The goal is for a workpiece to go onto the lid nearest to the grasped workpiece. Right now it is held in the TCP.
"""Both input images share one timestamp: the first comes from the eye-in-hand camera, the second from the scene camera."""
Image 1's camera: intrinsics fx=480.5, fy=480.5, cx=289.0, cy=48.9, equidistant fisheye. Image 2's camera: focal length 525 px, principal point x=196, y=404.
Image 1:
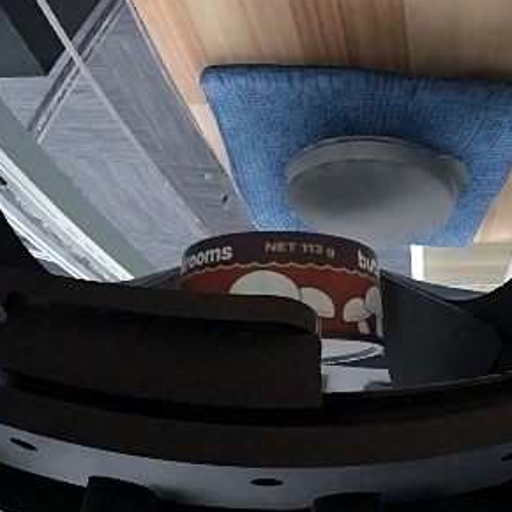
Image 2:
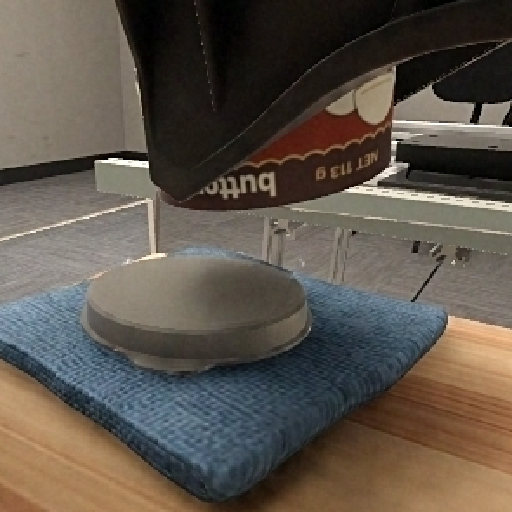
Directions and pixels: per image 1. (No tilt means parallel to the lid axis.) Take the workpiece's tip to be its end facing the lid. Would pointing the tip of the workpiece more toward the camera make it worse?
Yes
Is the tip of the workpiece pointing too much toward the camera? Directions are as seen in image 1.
Yes
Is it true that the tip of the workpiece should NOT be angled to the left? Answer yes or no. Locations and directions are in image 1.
yes
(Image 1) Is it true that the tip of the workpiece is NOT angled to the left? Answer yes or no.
no
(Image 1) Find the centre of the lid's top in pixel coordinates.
x=369, y=208
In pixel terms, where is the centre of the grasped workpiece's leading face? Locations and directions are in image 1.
x=280, y=266
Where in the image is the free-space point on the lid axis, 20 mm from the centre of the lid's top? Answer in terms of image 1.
x=363, y=258
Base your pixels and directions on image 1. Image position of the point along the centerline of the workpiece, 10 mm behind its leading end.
x=279, y=294
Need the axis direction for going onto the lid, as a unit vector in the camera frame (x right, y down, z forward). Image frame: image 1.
[0.18, -0.67, 0.72]
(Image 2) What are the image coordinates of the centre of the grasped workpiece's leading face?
x=269, y=171
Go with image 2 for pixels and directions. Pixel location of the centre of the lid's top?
x=196, y=286
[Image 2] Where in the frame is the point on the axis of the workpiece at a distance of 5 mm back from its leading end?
x=267, y=152
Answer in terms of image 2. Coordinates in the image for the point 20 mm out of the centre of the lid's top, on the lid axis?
x=197, y=213
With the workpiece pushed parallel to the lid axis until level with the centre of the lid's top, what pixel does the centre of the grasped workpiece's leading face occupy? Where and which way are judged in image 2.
x=262, y=266
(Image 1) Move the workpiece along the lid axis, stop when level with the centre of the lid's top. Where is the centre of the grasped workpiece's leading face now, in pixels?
x=294, y=197
